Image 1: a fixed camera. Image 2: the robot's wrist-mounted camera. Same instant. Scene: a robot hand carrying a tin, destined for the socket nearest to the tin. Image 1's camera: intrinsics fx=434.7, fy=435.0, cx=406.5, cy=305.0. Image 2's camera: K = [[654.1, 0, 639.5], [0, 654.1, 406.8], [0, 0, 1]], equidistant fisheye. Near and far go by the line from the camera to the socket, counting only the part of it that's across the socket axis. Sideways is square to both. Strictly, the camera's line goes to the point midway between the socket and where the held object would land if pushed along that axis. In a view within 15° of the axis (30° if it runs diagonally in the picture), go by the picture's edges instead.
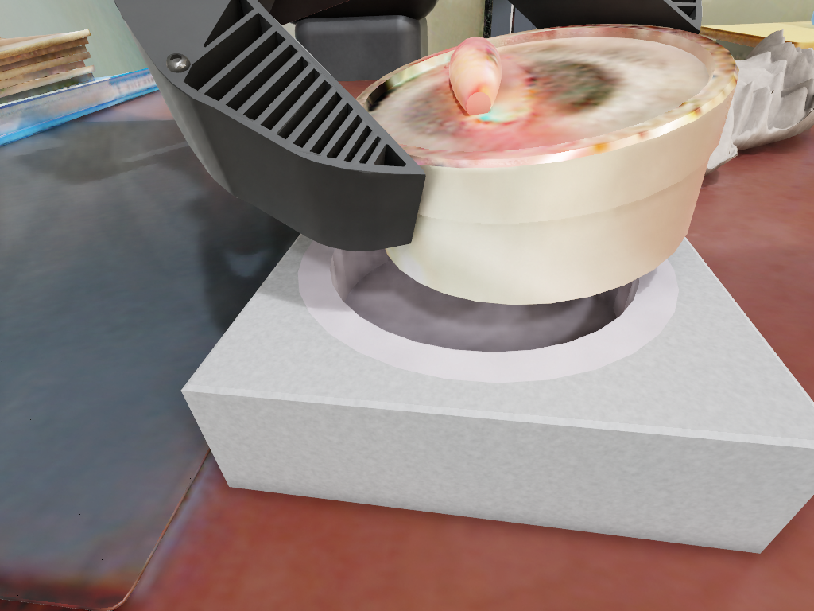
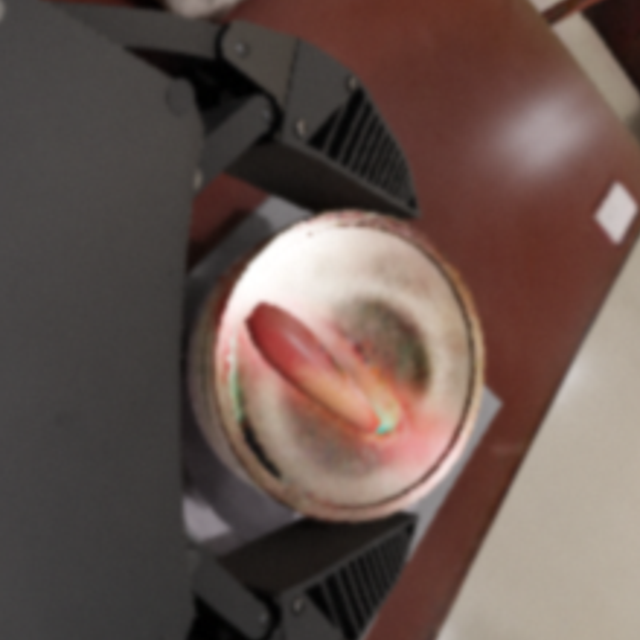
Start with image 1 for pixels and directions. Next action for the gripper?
Swing the tin's rear end 7° to the right and 8° away from the viewer, pivoting on its leading end. Move the tin 11 mm to the left and 10 mm toward the viewer. Then guide it straight in.
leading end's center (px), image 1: [522, 207]
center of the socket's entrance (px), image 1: [477, 252]
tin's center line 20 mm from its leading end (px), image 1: [521, 134]
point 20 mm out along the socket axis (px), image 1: [481, 179]
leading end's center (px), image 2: [313, 366]
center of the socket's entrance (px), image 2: [303, 420]
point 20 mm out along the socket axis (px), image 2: [329, 412]
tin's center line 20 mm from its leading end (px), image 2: [342, 366]
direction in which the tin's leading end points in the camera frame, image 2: [-0.79, -0.05, 0.62]
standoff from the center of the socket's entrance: 9 mm
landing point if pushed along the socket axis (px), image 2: [302, 371]
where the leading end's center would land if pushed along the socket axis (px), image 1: [518, 237]
